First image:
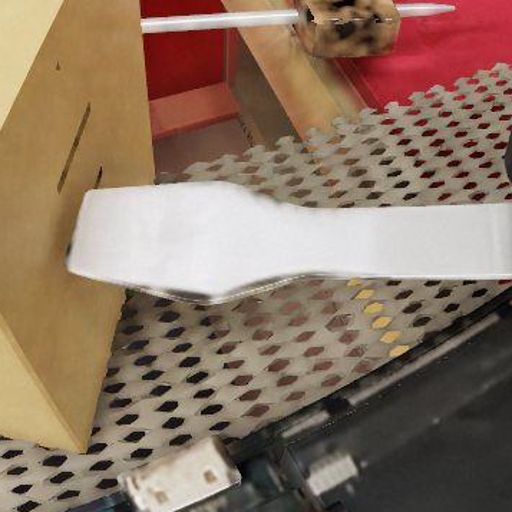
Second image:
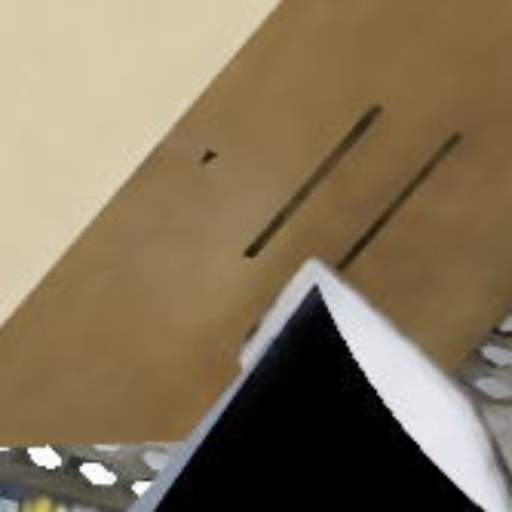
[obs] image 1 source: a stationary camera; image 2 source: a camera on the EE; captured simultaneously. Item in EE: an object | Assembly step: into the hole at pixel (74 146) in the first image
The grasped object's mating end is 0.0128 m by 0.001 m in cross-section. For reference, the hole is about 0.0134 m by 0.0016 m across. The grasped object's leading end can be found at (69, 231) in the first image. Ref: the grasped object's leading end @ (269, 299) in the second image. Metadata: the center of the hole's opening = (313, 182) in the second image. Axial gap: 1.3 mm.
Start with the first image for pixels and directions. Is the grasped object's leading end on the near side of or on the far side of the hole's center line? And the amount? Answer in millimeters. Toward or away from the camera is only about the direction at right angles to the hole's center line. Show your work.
The first image: leading end at (69, 231), hole at (74, 146)
The second image: leading end at (269, 299), hole at (313, 182)
Let g be the gap along the axis, d the offset away from the first image's camera, and s the offset downward in the first image
s ≈ 9.7 mm
In the first image it looks 0.6 mm out along the axis: 0.96 g + 0.29 d - 0.02 s = 0.6
In the second image it looks -7.4 mm across the axis (right is positive): 0.77 d - 0.63 s = -7.4
Solving: g = 1.3 mm, d = -1.7 mm
=> 1.7 mm to the near side
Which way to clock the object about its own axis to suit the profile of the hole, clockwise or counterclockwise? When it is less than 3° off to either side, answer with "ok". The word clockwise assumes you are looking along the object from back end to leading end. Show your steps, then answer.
Across its leading end, its midline runs from (62, 272) to (76, 191)
Matched to the hole, that would run from (58, 268) to (79, 196)
So it's rolled about 14° counterclockwise
=> clockwise
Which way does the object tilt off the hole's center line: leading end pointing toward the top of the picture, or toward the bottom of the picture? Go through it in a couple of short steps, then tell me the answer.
Leading end at (69, 231)
30 mm back along its center line: (340, 241)
If it were straight, that would be at (337, 267)
The difference has a component of 27.7 px toward the top of the picture
At about 9.28 px/mm, that's 27.7 / 9.28 = 3.0 mm
Its back end leans asin(3.0 / 30) = 6° that way, so its leading end points toward the bottom of the picture
=> down
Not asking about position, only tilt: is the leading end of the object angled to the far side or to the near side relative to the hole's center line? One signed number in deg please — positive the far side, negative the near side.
5
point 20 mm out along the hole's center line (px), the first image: (246, 168)
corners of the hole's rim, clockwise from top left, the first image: (89, 100), (91, 109), (59, 196), (56, 187)
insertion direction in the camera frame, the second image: [-0.66, -0.64, 0.40]
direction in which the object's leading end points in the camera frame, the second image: [-0.63, -0.58, 0.52]
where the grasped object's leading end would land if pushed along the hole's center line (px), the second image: (257, 286)
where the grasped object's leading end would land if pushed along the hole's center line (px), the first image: (58, 229)
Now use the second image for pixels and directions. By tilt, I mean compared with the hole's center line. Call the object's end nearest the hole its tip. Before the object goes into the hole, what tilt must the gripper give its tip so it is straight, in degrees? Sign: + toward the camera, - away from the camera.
+8°
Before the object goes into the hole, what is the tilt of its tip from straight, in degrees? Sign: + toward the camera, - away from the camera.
-8°
